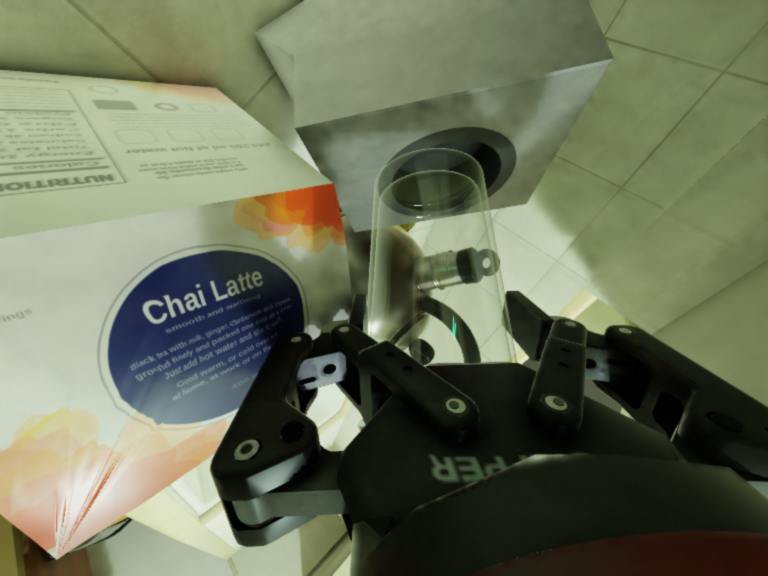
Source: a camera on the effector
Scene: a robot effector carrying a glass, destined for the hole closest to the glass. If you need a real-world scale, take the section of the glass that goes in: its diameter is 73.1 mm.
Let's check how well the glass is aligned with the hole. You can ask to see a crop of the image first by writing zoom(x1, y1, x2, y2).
zoom(250, 0, 620, 370)
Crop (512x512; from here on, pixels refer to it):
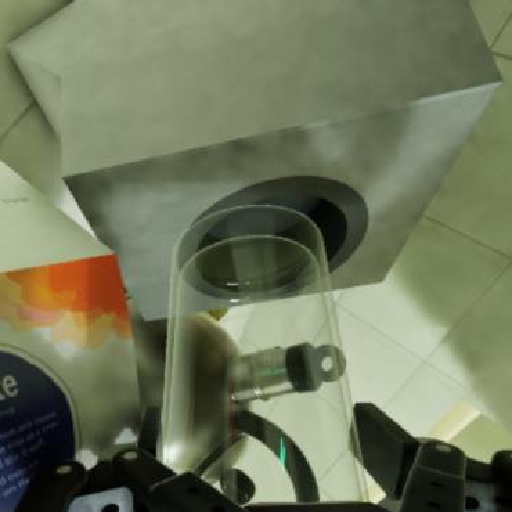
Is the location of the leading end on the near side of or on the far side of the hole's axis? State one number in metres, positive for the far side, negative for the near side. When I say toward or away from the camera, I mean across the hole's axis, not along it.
-0.016
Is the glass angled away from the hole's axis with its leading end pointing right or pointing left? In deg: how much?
5 degrees right
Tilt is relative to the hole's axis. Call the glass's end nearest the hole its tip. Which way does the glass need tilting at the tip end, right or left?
Left
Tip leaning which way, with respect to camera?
Toward the camera.
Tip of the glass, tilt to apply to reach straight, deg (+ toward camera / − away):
-4°
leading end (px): x=244, y=249
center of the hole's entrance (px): x=268, y=252
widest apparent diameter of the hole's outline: 157 px
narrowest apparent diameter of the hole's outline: 90 px
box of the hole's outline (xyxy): [195, 194, 347, 292]
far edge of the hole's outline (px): x=273, y=289
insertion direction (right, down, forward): [-0.10, -0.96, 0.27]
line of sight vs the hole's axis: 56 degrees
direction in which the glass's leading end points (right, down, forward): [-0.02, -0.98, 0.19]
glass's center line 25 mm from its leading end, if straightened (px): x=252, y=296
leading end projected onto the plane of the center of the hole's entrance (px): x=243, y=237
